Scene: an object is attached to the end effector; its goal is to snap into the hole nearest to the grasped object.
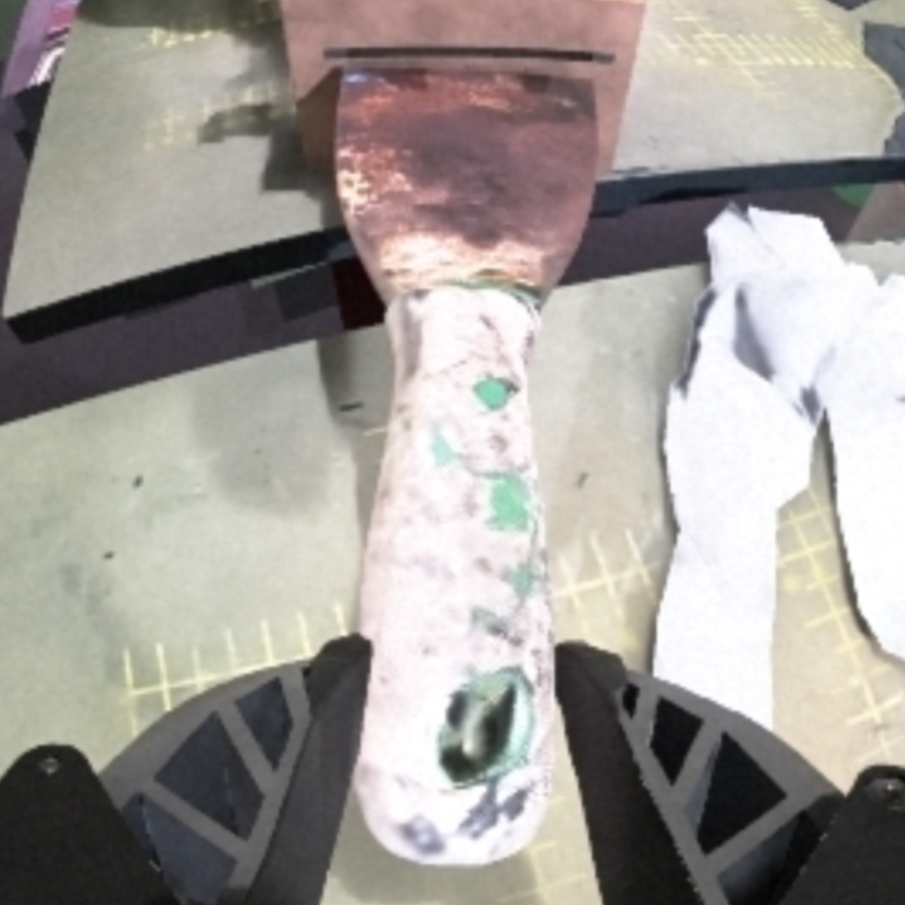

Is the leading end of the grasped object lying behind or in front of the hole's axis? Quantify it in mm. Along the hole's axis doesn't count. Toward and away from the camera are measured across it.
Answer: 0.2 mm behind
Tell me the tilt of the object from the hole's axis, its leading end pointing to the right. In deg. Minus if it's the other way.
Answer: 1.1
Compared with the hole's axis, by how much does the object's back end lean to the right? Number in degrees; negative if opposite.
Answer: -1.1
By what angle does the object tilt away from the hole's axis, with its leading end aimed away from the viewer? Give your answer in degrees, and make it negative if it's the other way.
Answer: 1.3
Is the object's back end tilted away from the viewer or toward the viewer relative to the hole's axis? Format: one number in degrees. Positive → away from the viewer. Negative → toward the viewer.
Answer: -1.3
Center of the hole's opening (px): (469, 51)
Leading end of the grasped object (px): (468, 70)
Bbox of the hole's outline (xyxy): [345, 48, 593, 61]
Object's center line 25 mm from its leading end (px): (468, 111)
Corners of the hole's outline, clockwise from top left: (345, 48), (593, 52), (592, 61), (346, 57)
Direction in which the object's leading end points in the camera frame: [0.00, -0.87, 0.49]
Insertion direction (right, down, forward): [-0.02, -0.88, 0.47]
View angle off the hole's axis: 29.3°
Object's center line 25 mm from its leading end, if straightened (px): (469, 112)
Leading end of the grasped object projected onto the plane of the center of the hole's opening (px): (468, 52)
